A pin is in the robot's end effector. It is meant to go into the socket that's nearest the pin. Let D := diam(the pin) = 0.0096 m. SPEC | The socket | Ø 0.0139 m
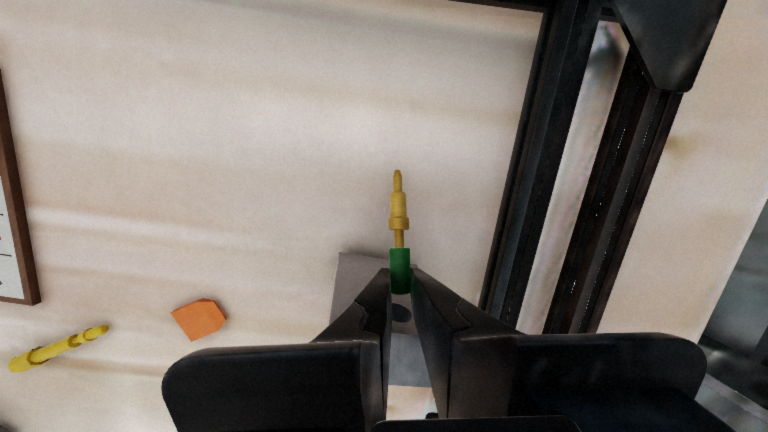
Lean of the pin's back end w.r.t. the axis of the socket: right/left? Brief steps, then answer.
Leading end at (400,292)
50 mm back along its center line: (397,182)
If it were straight, that would be at (430,183)
The difference has a component of 33.9 px left
At about 2.3 px/mm, that's 33.9 / 2.3 = 14.7 mm
Its back end leans asin(14.7 / 50) = 17° that way, so its leading end points right
Answer: Left
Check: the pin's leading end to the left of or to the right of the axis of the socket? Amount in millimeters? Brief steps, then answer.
Leading end at (400,292), socket at (397,312)
Gap along the axis ≈ 11.7 mm
Pushed straight in, it lands at (394,314)
Its miss has a component of 2.7 px left
Scale that way ≈ 2.17 px/mm
Offset = 2.7 / 2.17 = 1.2 mm
Answer: Left, 1.2 mm
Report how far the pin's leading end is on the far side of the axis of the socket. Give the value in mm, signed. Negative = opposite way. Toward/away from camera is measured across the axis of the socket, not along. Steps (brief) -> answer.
Leading end at (400,292), socket at (397,312)
Gap along the axis ≈ 11.7 mm
Pushed straight in, it lands at (394,314)
Its miss has a component of 3.2 px to the near side
Scale that way ≈ 1.27 px/mm
Offset = 3.2 / 1.27 = 2.5 mm
Answer: -2.5
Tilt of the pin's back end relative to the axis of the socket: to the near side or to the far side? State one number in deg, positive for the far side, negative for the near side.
+14
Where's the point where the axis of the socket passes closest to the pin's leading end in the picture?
(403,290)
